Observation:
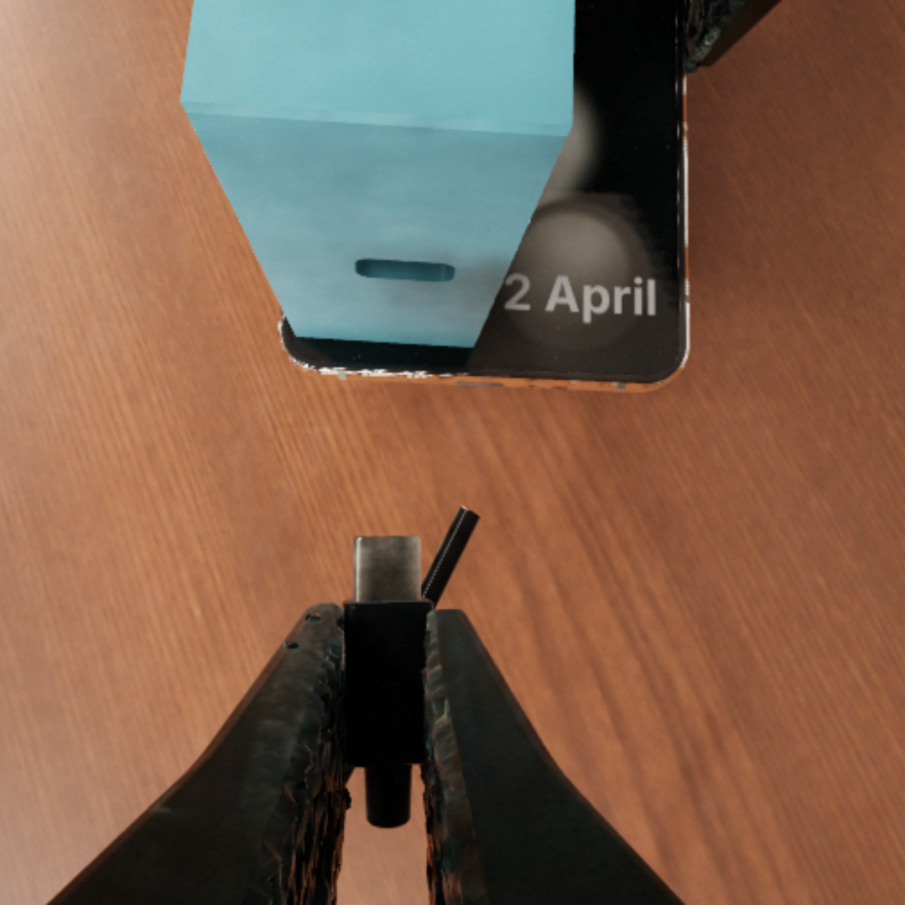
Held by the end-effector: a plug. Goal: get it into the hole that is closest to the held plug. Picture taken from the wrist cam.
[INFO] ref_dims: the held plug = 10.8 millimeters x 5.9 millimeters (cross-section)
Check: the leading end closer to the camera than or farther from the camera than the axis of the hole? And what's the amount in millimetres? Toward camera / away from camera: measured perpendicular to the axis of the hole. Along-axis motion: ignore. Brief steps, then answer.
Leading end at (386, 536), hole at (404, 270)
Gap along the axis ≈ 32.4 mm
Pushed straight in, it lands at (403, 281)
Its miss has a component of 10.4 px farther from the camera
Scale that way ≈ 2.38 px/mm
Offset = 10.4 / 2.38 = 4.4 mm
So: 4.4 mm farther

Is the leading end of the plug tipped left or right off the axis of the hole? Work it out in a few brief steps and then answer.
Leading end at (386, 536)
30 mm back along its center line: (388, 806)
If it were straight, that would be at (369, 808)
The difference has a component of 19.0 px right
At about 8.81 px/mm, that's 19.0 / 8.81 = 2.2 mm
Its rear end leans asin(2.2 / 30) = 4° that way, so its leading end points left
So: left

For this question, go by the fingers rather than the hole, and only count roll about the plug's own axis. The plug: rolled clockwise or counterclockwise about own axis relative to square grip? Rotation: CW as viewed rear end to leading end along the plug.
clockwise

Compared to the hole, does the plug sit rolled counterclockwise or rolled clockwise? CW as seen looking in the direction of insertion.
clockwise
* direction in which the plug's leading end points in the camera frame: [-0.01, -0.98, 0.21]
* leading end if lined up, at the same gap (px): (387, 536)
